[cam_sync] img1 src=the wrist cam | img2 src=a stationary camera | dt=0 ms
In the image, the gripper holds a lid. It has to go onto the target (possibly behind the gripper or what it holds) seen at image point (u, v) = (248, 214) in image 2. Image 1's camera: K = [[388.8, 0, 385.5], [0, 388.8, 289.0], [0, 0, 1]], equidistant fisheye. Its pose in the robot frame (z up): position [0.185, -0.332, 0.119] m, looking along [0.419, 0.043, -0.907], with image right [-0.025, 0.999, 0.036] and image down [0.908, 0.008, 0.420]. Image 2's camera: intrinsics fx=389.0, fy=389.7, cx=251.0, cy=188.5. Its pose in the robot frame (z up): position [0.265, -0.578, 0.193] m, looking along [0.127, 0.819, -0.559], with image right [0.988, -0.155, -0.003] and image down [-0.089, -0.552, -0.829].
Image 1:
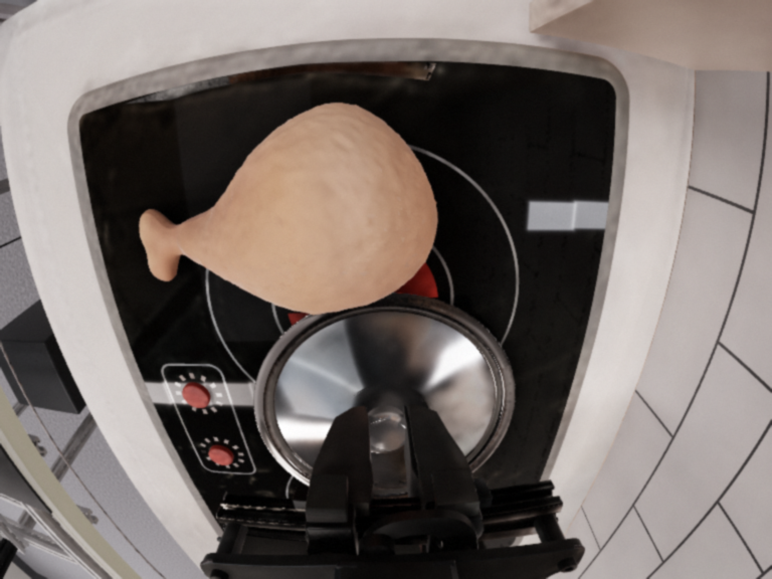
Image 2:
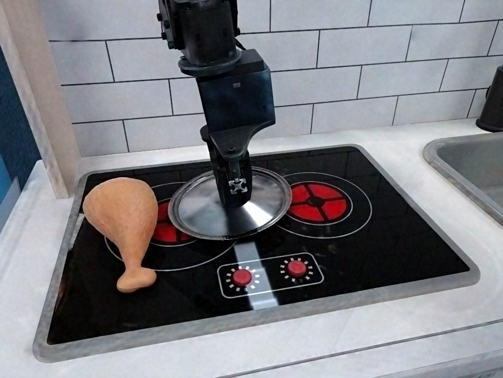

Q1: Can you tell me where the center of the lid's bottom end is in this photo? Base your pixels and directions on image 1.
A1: (386, 413)

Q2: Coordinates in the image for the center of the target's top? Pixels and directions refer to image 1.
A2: (357, 426)

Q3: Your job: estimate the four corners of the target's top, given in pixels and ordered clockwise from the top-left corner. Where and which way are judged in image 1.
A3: (75, 115), (617, 80), (511, 548), (239, 556)

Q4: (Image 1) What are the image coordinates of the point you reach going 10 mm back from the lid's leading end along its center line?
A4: (387, 430)

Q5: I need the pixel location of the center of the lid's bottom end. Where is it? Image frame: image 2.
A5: (230, 201)

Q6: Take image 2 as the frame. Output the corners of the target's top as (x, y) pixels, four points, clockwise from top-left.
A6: (87, 173), (355, 145), (473, 271), (43, 347)

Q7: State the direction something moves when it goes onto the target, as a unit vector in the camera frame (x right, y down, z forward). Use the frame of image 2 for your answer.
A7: [0.00, 0.83, 0.56]

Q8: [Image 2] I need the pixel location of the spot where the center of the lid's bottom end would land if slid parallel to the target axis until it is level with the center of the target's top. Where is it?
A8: (230, 207)

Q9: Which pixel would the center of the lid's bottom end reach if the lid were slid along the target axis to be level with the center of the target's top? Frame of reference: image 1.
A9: (385, 403)

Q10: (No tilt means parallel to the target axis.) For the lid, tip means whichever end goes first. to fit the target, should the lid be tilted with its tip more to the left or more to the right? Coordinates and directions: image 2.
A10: left

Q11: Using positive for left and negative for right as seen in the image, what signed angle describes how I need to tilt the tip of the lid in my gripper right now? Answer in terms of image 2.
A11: 6.1°

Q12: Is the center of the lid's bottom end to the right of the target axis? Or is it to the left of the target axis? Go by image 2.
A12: Left

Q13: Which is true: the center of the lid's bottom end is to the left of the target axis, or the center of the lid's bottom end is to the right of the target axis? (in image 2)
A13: Left

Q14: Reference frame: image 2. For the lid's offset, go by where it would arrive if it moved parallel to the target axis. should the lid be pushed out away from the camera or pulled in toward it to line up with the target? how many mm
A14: pulled in toward the camera, 10 mm

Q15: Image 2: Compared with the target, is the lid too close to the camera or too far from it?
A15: Too far
